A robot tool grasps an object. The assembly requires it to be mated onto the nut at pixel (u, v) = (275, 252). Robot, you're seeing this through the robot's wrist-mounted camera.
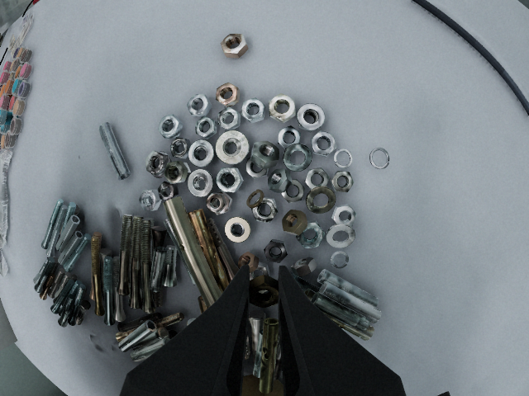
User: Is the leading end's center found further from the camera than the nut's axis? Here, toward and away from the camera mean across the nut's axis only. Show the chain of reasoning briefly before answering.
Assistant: Leading end at [263, 287], nut at [275, 252]
Gap along the axis ≈ 26.8 mm
Pushed straight on, it lands at [269, 267]
Its miss has a component of 16.2 px further from the camera
Scale that way ≈ 1.57 px/mm
Offset = 16.2 / 1.57 = 10.3 mm
Final answer: Yes

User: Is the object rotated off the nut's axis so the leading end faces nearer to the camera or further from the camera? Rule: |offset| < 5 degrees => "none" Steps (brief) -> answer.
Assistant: Leading end at [263, 287]
10 mm back along its center line: [263, 301]
If it were straight, that would be at [260, 296]
The difference has a component of 4.1 px further from the camera
At about 1.85 px/mm, that's 4.1 / 1.85 = 2.2 mm
Its rear end leans asin(2.2 / 10) = 13° that way, so its leading end points nearer to the camera
Final answer: Nearer

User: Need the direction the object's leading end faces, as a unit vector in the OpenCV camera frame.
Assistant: [-0.01, -0.34, 0.94]

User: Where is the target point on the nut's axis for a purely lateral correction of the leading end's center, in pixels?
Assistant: [270, 269]
